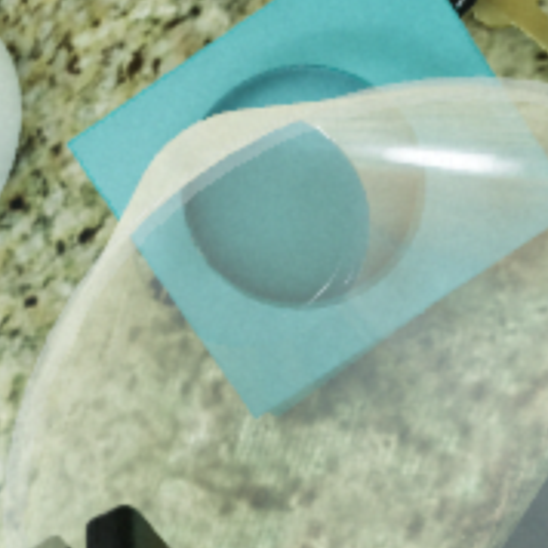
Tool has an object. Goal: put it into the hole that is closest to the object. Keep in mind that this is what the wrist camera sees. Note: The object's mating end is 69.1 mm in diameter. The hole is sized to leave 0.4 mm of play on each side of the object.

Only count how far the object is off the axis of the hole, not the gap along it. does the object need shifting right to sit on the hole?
yes

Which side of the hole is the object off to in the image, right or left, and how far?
Left, 16 mm

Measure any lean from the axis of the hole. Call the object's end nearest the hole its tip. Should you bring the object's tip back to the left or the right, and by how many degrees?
The right, 4°

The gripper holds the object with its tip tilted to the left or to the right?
The tip is tilted to the left.

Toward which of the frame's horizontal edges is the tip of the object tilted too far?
Toward the top edge

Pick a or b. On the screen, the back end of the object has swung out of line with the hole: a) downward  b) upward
a

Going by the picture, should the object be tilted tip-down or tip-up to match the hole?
tip-down

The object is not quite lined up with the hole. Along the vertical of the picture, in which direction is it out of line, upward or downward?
Downward

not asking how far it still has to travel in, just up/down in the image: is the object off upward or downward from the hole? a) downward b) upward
a

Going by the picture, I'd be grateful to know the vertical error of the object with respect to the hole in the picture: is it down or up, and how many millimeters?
Down, 11 mm
